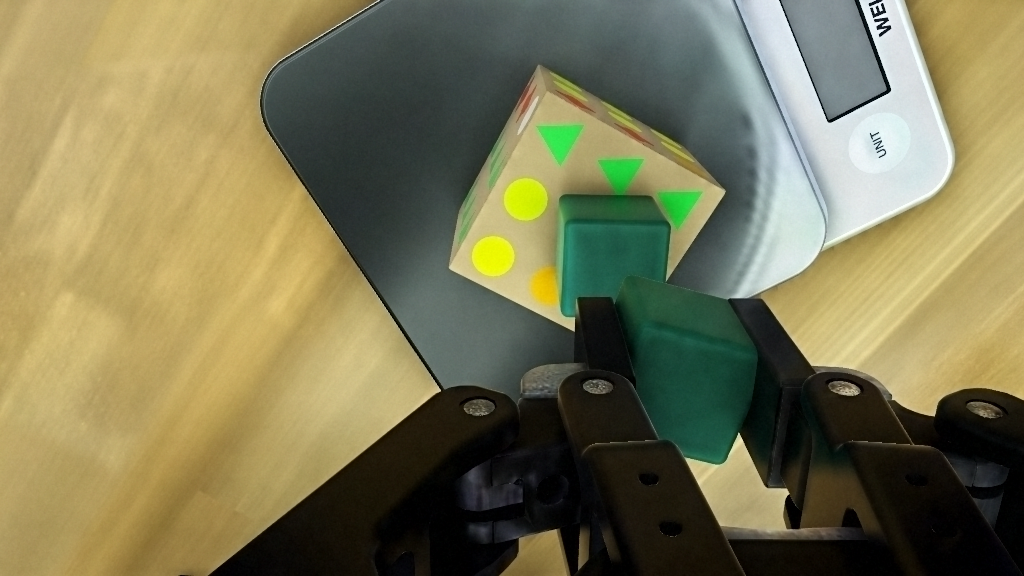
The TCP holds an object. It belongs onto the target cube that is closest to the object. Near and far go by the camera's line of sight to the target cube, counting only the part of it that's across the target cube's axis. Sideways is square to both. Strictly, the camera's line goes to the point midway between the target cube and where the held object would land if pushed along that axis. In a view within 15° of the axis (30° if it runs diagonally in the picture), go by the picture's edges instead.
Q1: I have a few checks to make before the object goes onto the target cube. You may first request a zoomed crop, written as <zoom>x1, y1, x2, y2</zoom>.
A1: <zoom>530, 160, 820, 450</zoom>
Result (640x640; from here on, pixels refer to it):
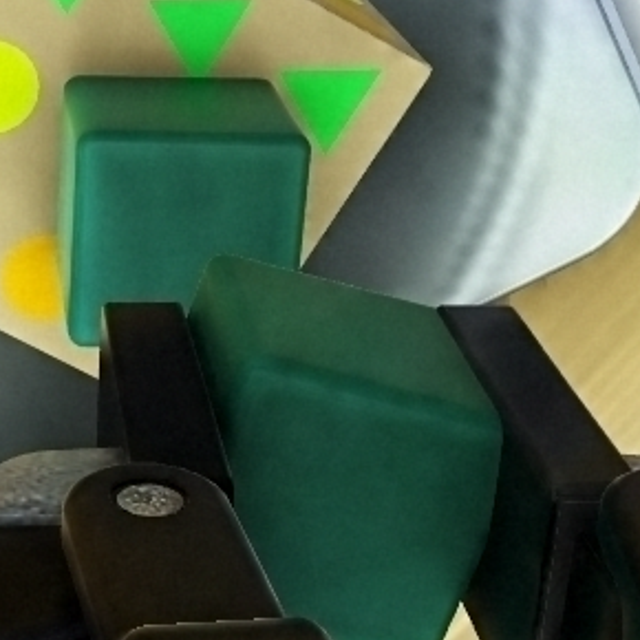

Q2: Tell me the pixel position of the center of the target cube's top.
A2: [188, 248]

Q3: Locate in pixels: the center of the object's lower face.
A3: [292, 393]

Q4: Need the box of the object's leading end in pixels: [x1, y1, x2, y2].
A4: [127, 243, 464, 533]

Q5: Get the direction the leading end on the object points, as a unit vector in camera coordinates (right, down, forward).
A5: [0.01, -0.39, 0.92]

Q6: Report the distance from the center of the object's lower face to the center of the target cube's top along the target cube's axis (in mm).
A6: 26.8

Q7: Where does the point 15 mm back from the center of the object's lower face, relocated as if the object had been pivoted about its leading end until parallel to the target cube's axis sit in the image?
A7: [322, 467]

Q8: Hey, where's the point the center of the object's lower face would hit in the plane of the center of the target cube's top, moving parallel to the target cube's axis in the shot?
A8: [248, 288]

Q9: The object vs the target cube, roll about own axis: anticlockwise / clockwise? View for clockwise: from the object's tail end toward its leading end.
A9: Clockwise

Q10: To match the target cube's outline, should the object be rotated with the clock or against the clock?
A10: against

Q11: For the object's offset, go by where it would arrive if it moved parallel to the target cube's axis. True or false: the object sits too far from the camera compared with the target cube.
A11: True

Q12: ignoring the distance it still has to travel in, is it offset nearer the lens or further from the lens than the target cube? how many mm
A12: further from the lens, 7.0 mm

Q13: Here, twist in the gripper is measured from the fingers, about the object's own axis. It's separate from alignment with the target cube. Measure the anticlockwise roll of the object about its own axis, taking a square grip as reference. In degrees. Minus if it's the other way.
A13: -15

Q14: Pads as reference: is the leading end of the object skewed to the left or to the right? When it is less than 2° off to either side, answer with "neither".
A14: neither
